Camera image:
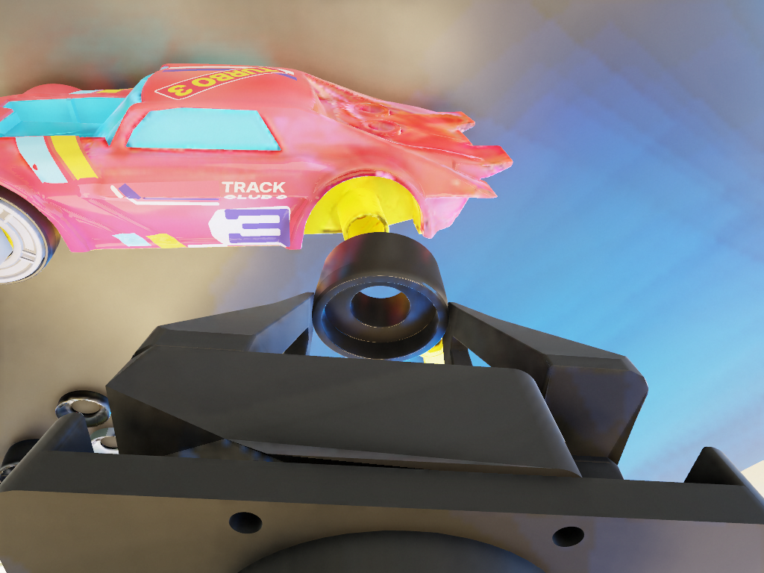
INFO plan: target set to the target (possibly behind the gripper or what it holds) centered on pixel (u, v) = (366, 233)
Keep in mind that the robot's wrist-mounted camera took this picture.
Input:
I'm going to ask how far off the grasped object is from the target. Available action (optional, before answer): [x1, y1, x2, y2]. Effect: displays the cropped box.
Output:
[320, 160, 510, 350]
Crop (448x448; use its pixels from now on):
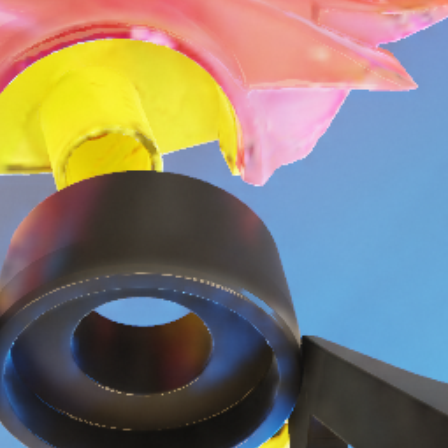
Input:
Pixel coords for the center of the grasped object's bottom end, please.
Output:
(143, 278)
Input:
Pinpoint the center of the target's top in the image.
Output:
(109, 173)
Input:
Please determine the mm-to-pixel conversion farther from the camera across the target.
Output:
4.6
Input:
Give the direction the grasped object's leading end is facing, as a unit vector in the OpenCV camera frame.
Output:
[0.01, -0.70, 0.71]
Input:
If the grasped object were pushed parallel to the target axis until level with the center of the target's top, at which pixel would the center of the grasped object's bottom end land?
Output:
(110, 173)
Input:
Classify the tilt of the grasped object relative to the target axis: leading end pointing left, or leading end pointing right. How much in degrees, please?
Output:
right, 13 deg
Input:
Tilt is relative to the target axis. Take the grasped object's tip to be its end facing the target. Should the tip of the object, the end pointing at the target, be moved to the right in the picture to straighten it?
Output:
No
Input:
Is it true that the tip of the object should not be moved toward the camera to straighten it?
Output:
Yes
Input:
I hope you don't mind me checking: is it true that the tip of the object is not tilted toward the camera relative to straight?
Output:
No
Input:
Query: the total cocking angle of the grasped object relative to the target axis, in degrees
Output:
13 deg
